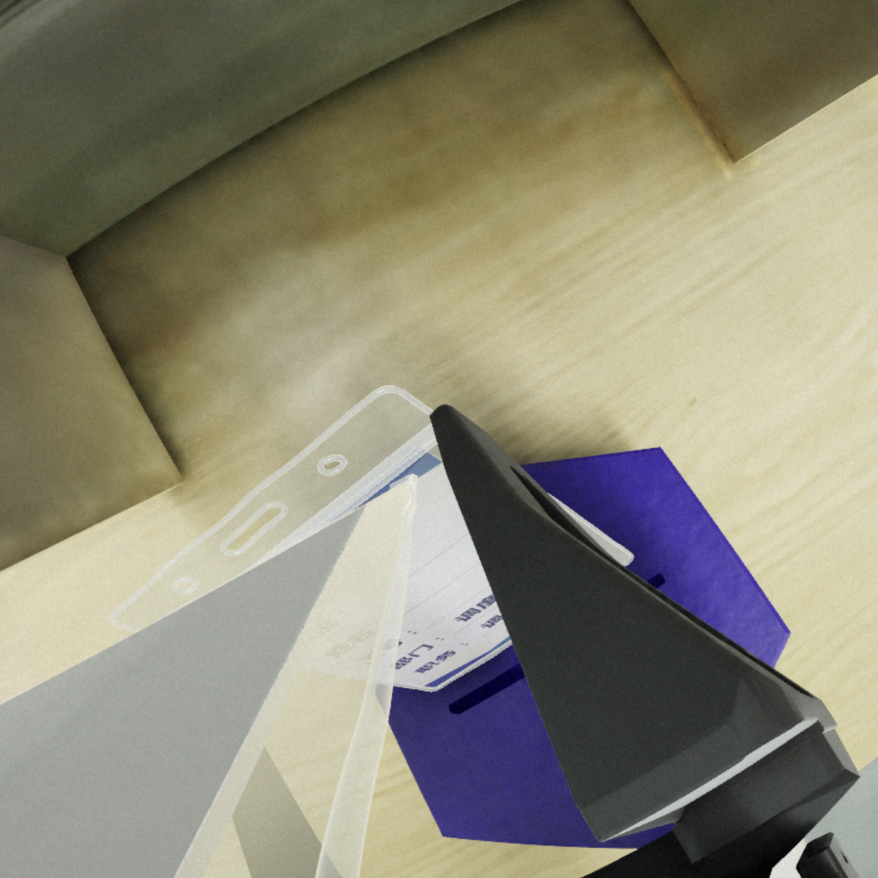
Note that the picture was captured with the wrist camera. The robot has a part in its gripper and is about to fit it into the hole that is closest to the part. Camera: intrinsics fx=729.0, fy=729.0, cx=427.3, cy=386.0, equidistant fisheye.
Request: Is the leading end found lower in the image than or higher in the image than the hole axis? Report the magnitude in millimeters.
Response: 4.2 mm higher
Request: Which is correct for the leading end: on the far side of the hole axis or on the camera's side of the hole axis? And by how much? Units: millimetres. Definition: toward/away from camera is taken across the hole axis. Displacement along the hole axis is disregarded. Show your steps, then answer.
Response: Leading end at [531, 630], hole at [555, 649]
Gap along the axis ≈ 8.2 mm
Pushed straight in, it lands at [540, 632]
Its miss has a component of 19.0 px away from the camera
Scale that way ≈ 3.11 px/mm
Offset = 19.0 / 3.11 = 6.1 mm
Final answer: 6.1 mm to the far side
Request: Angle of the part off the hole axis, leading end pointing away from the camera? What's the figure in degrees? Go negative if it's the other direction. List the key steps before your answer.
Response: If it were straight, the part would be seen about 19° from end-on
It's seen about 26° from end-on
Its tail end leans 26 - 19 = 7° away from the camera, so its leading end points towards the camera
Final answer: -7
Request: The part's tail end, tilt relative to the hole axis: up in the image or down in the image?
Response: Up
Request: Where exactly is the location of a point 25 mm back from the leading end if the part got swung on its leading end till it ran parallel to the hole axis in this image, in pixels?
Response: [502, 622]
